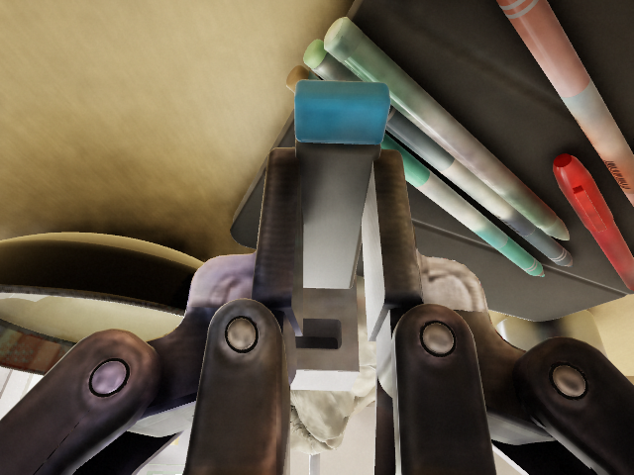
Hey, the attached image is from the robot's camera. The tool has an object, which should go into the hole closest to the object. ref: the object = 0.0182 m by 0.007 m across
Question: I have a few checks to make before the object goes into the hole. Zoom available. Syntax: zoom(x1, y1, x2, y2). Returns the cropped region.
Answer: zoom(160, 90, 470, 400)
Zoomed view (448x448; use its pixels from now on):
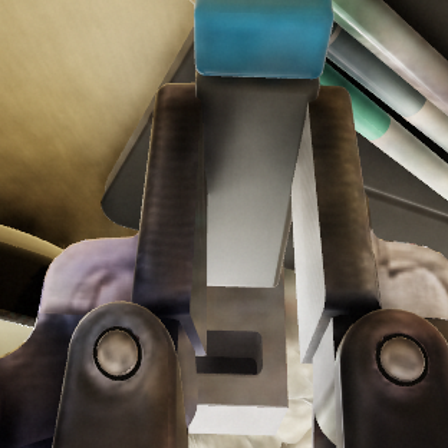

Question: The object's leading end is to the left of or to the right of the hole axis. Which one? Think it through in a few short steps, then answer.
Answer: Leading end at (239, 276), hole at (220, 351)
Gap along the axis ≈ 33.0 mm
Pushed straight in, it lands at (235, 326)
Its miss has a component of 13.5 px to the right
Scale that way ≈ 3.56 px/mm
Offset = 13.5 / 3.56 = 3.8 mm
=> Right

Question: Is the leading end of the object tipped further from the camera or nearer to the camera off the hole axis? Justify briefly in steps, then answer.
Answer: If it were straight, the object would be seen about 26° from end-on
It's seen about 30° from end-on
Its tail end leans 30 - 26 = 4° further from the camera, so its leading end points nearer to the camera
=> Nearer

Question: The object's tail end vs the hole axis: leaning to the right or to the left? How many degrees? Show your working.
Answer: Leading end at (239, 276)
50 mm back along its center line: (253, 119)
If it were straight, that would be at (250, 137)
The difference has a component of 2.6 px to the right
At about 6.3 px/mm, that's 2.6 / 6.3 = 0.4 mm
Its tail end leans asin(0.4 / 50) = 0° that way
=> 0°

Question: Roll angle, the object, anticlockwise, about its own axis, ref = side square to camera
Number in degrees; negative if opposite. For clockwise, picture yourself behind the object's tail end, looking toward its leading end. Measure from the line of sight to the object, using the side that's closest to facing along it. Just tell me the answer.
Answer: 4

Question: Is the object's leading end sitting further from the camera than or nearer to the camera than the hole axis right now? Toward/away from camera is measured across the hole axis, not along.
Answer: Further

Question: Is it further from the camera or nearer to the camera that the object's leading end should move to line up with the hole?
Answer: Nearer

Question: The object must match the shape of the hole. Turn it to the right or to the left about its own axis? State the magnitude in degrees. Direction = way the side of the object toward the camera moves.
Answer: 0°
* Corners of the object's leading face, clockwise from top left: (200, 262), (277, 264), (278, 290), (199, 288)
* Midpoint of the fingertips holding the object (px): (252, 122)
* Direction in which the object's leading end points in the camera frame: [-0.03, 0.60, 0.80]
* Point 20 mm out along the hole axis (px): (220, 326)
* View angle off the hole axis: 18°
